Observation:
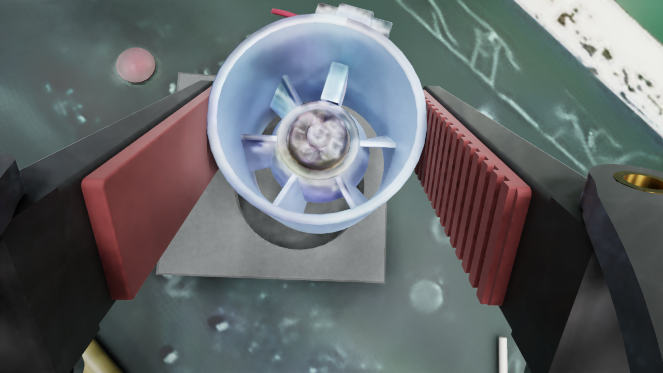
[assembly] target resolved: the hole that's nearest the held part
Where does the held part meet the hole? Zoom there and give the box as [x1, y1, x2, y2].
[160, 0, 470, 310]
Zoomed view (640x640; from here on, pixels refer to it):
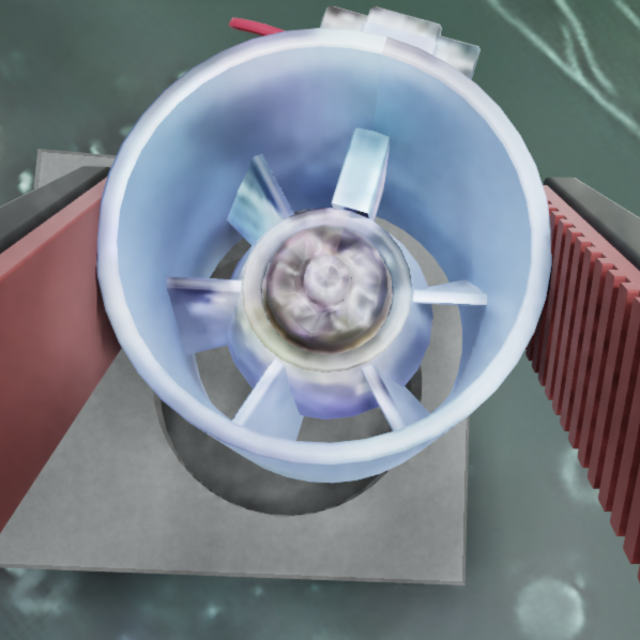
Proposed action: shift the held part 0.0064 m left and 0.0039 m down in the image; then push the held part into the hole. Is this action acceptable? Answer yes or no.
No. Swing the held part's tail end 5° right, pivoting on its bottom. Then make that move, and push it straight in.
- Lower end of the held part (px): [328, 335]
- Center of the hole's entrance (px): [289, 379]
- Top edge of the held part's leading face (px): [329, 196]
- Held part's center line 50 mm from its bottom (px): [325, 248]
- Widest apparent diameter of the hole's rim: 270 px
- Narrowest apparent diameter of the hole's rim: 263 px
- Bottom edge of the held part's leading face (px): [328, 483]
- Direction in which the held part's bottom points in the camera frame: [-0.02, 0.17, 0.99]
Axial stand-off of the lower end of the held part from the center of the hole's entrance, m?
Can't tell exactly when looking along the axis: probably 0.0180 to 0.0380 m. A side view would help.
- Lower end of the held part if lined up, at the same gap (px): [295, 355]
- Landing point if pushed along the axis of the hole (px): [318, 362]
